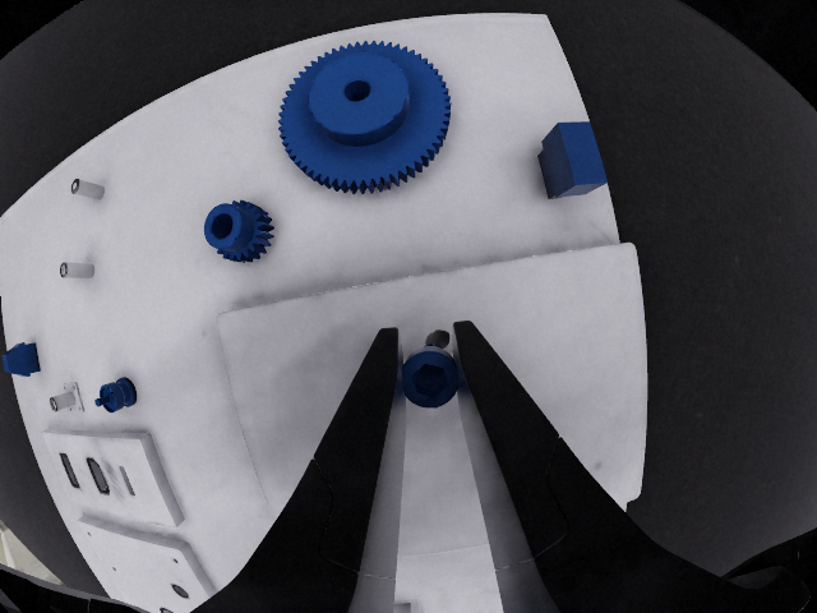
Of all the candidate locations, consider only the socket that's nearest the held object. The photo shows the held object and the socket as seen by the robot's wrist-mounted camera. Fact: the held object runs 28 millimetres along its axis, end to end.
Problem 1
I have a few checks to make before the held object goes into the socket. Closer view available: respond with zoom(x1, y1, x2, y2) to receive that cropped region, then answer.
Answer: zoom(370, 290, 500, 420)
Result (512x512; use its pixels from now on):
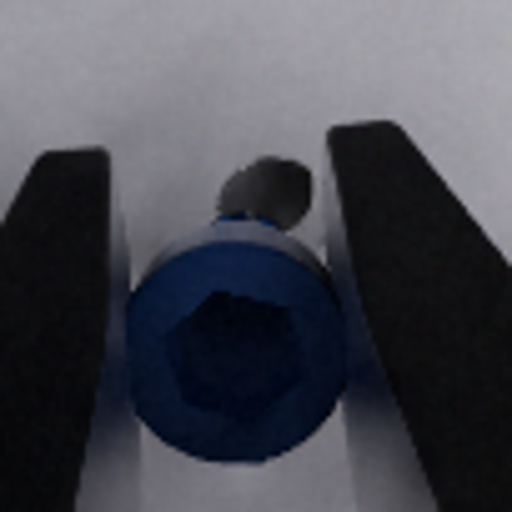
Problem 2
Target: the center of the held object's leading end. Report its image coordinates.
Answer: [243, 265]
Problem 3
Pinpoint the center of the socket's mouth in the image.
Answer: [273, 214]
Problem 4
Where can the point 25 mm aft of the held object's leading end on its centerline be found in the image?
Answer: [234, 343]
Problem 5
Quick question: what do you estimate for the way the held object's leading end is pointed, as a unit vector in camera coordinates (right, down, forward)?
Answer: [0.09, -0.03, 1.00]
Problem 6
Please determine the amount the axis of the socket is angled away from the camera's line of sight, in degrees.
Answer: 10°
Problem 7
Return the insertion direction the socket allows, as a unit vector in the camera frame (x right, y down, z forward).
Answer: [0.02, -0.06, 1.00]
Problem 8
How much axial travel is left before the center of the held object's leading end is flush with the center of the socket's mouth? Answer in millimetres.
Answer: Unclear when looking along the axis: probably 0 to 10 mm. A look from the side would settle it.
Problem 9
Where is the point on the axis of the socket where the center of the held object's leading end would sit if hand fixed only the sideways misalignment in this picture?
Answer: [280, 229]
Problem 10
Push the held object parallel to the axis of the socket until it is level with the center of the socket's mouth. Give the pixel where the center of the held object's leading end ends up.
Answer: [239, 247]
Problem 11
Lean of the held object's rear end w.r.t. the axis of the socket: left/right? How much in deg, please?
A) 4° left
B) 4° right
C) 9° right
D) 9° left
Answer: A
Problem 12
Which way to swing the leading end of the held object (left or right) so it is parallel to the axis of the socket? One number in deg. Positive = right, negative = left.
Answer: -4
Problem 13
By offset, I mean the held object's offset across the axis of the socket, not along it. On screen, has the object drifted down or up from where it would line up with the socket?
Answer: Down
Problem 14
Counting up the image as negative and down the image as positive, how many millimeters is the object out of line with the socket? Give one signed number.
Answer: +2.7 mm
